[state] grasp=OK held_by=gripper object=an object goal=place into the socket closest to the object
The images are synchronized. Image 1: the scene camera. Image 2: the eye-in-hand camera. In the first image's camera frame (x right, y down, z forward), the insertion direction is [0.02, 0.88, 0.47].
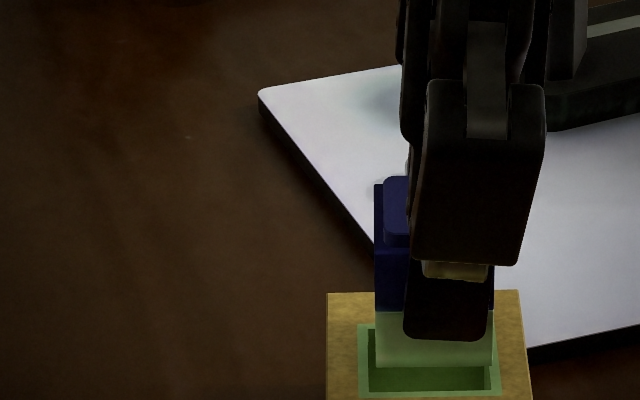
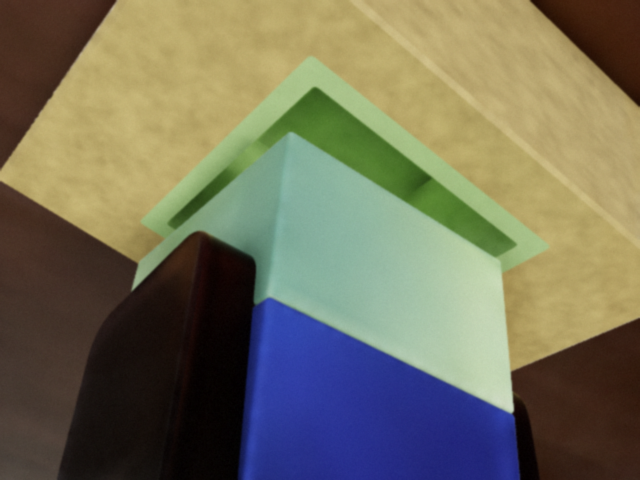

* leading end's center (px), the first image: [432, 330]
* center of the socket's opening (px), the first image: [427, 358]
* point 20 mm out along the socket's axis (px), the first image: [427, 296]
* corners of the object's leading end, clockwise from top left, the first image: [375, 295], [488, 294], [492, 366], [375, 368]
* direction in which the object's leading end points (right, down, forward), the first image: [0.03, 0.81, 0.59]
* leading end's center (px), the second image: [314, 260]
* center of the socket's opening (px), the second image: [334, 233]
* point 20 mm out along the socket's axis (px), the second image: [305, 360]
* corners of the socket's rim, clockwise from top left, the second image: [165, 223], [314, 85], [518, 245], [347, 339]
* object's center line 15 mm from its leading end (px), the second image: [304, 370]
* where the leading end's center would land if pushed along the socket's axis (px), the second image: [325, 217]
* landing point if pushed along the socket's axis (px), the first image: [433, 353]
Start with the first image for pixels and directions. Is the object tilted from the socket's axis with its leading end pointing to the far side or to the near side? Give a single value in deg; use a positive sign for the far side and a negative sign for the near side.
8
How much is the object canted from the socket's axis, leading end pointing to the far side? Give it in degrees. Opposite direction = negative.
8
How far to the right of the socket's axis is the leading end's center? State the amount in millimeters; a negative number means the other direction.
1.4
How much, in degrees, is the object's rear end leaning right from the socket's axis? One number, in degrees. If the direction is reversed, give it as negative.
0
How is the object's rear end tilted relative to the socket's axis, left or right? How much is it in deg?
0°
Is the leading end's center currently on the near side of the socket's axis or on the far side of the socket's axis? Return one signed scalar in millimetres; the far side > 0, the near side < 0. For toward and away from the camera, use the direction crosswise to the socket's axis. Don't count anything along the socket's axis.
2.8
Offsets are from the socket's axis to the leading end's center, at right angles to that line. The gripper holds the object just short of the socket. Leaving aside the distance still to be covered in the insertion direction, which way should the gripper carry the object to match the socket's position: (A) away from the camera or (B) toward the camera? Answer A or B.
B
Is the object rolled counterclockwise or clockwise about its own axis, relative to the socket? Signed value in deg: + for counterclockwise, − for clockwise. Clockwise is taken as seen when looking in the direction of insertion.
-1
